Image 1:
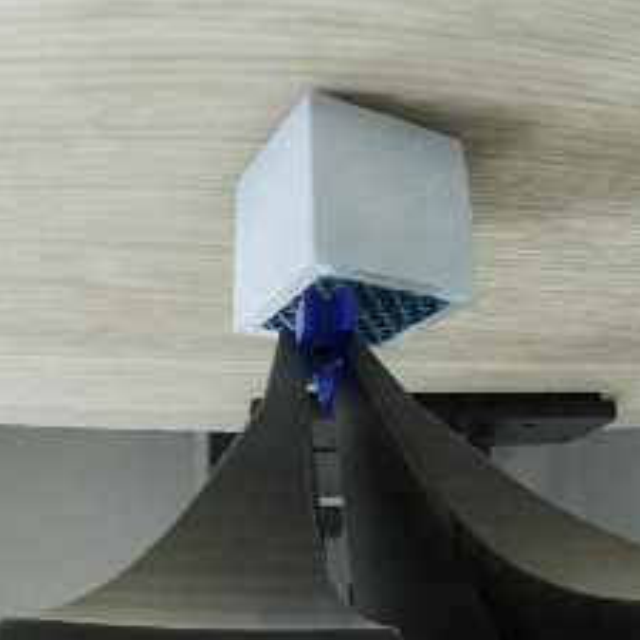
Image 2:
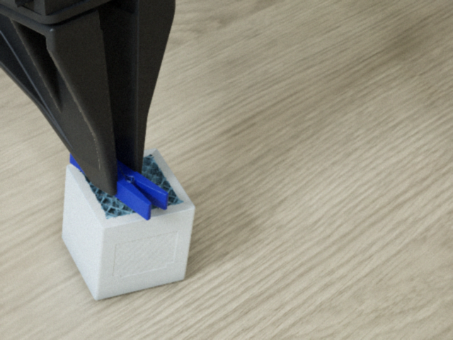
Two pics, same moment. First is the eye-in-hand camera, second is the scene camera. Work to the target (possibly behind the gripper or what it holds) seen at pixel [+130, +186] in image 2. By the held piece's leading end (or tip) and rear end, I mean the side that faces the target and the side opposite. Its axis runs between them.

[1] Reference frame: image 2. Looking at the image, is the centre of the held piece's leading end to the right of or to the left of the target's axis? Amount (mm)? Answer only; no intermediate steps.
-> 5 mm left
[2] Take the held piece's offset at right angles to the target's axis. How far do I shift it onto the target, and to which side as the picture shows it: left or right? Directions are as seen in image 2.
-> 5 mm to the right
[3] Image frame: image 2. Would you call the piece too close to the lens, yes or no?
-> Yes
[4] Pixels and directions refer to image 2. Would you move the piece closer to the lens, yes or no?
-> No
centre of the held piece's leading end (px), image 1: [314, 334]
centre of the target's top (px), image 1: [353, 315]
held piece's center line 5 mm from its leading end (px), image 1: [314, 357]
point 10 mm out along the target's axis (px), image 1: [355, 360]
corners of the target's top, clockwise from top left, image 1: [230, 331], [311, 259], [486, 297], [382, 354]
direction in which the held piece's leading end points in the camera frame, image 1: [-0.01, -0.93, 0.38]
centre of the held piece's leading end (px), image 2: [116, 186]
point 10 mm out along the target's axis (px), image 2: [132, 166]
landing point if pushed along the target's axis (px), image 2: [115, 195]
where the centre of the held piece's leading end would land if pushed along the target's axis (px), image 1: [313, 314]
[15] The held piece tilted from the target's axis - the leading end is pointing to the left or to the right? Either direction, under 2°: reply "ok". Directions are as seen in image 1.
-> ok
